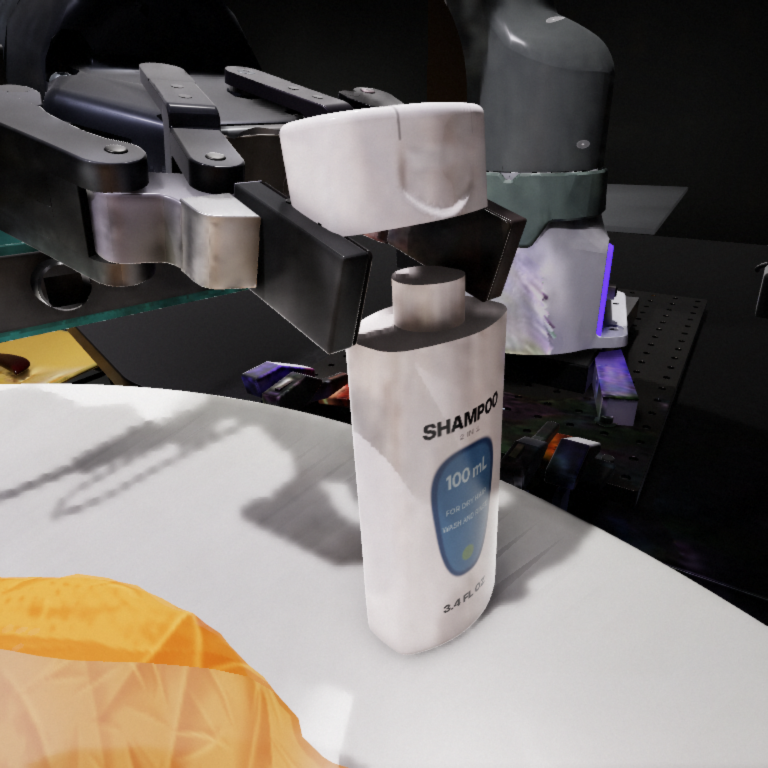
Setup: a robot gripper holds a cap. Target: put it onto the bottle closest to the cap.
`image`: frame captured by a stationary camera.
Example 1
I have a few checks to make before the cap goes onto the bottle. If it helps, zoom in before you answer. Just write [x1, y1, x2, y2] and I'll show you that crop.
[210, 70, 550, 410]
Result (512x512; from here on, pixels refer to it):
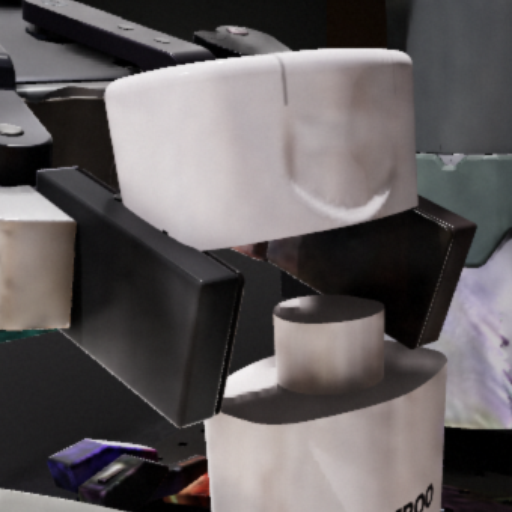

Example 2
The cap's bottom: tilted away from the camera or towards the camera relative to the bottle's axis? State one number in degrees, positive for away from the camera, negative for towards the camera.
-3

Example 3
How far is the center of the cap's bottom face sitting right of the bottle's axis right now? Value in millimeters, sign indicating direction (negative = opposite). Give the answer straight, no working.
-6.9

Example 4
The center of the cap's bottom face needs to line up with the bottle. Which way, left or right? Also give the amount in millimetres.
right, 6.9 mm

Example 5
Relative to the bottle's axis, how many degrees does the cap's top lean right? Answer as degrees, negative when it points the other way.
-4

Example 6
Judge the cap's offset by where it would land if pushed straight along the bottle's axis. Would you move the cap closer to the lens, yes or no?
No

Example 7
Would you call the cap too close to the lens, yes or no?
Yes
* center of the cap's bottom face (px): [280, 225]
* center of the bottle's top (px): [328, 307]
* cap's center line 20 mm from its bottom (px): [265, 75]
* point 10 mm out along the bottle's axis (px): [327, 244]
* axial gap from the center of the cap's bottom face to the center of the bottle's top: 14.7 mm
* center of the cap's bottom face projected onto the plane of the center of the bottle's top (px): [285, 324]
